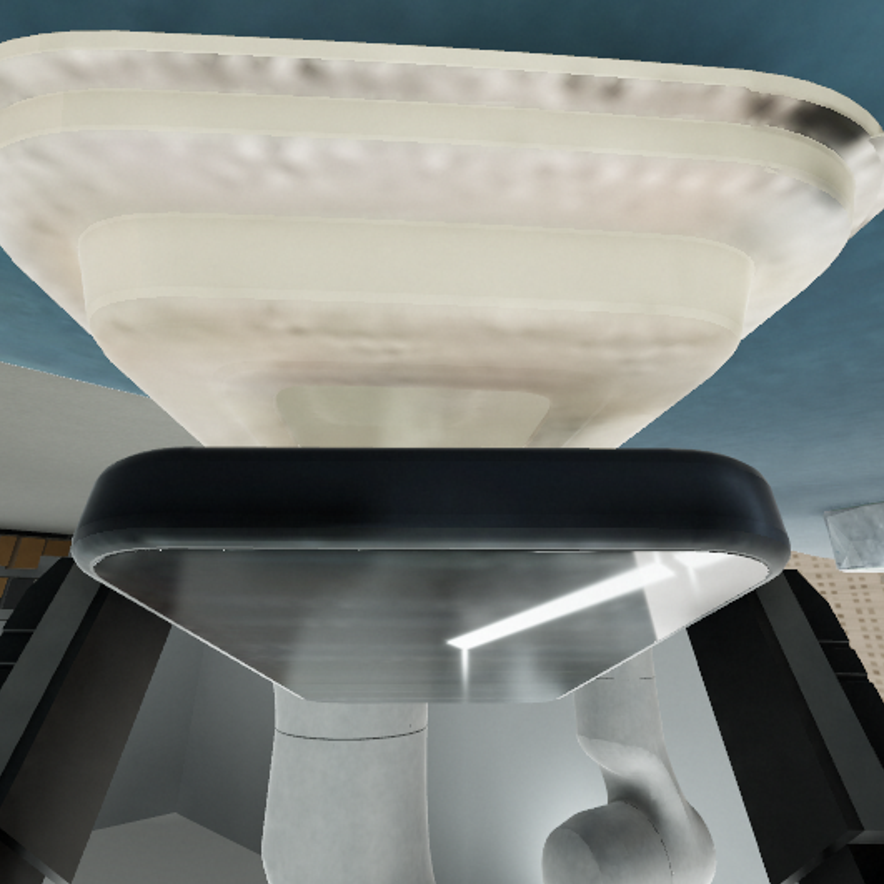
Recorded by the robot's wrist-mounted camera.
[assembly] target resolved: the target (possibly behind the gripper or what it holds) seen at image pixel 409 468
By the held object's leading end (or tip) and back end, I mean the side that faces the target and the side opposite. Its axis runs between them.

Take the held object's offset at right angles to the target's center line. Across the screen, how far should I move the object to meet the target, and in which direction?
6 mm to the left
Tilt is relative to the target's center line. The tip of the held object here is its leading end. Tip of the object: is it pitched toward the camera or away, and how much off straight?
Away, 11.3°
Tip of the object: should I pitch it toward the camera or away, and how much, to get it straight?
Toward, 11.3°
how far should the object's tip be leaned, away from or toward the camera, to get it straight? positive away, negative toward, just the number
-11.3°
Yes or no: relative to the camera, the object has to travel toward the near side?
Yes
